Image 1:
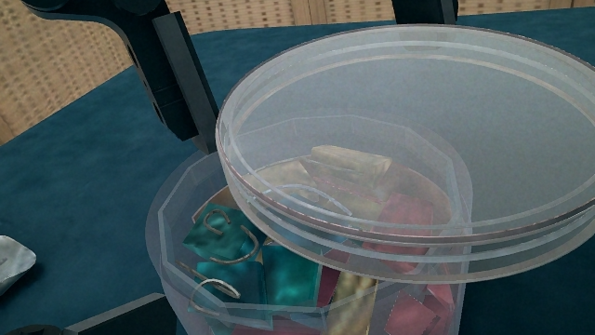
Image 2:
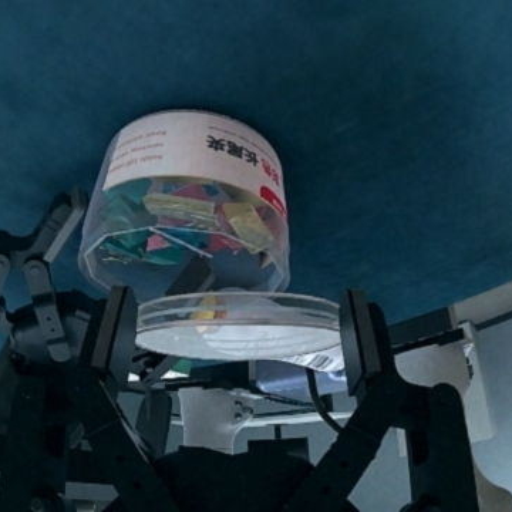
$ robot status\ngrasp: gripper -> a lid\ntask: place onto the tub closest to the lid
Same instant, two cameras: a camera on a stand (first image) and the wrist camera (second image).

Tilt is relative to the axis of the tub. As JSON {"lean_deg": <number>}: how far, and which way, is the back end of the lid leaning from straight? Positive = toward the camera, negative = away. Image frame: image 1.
{"lean_deg": 3.8}

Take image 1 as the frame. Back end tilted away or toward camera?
toward

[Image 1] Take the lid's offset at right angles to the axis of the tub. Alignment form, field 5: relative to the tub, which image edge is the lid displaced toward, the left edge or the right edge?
Right edge

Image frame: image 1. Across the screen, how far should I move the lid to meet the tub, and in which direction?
30.3 mm to the left

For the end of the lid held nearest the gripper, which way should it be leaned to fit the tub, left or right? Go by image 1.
left

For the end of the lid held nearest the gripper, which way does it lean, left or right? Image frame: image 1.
right

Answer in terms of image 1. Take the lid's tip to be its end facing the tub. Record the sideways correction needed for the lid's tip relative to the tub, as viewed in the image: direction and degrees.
Right, 2.8°
